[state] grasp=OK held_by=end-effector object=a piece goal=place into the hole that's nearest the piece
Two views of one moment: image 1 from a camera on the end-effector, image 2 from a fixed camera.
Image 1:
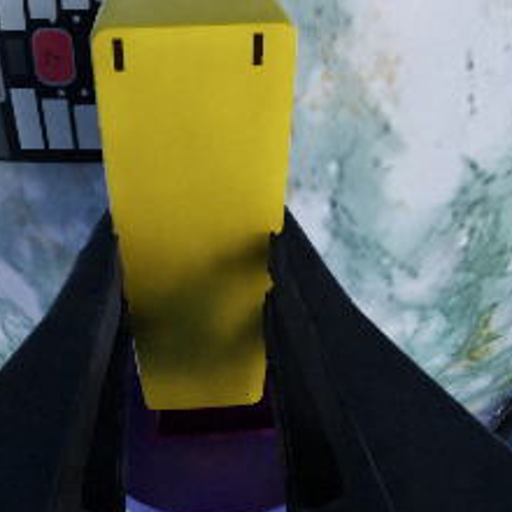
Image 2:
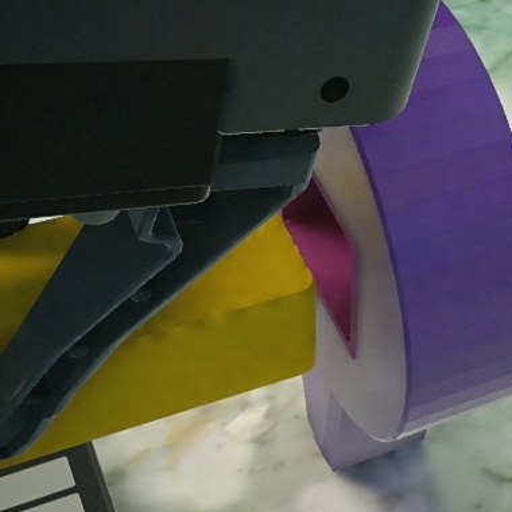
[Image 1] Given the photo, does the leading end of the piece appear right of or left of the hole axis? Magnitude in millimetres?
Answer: 3.7 mm left
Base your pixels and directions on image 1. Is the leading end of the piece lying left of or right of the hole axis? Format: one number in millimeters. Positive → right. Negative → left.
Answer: -3.7
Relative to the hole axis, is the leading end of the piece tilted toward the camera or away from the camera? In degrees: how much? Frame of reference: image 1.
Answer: 1° away
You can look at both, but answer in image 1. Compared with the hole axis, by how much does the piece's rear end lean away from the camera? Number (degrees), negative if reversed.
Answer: -1
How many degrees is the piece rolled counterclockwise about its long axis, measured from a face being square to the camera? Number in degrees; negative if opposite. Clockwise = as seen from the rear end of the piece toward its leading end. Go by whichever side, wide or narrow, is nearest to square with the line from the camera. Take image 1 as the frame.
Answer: 3
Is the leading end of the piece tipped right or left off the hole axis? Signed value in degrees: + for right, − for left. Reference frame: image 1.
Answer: 0
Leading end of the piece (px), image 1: [201, 375]
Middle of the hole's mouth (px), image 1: [215, 394]
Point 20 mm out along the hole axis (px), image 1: [215, 357]
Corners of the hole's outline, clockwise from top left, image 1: [155, 361], [268, 354], [282, 426], [156, 435]
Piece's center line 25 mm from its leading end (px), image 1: [199, 324]
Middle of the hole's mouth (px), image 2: [313, 232]
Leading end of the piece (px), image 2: [288, 269]
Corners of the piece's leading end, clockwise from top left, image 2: [256, 165], [320, 284], [320, 371], [261, 256]
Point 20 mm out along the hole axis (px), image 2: [200, 265]
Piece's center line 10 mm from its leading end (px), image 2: [231, 285]
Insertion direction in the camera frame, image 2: [0.90, -0.31, 0.31]
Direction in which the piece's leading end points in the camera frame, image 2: [0.90, -0.29, 0.32]
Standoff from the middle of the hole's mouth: 6.1 mm
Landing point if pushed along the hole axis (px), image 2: [322, 259]
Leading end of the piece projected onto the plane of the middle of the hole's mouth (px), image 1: [201, 386]
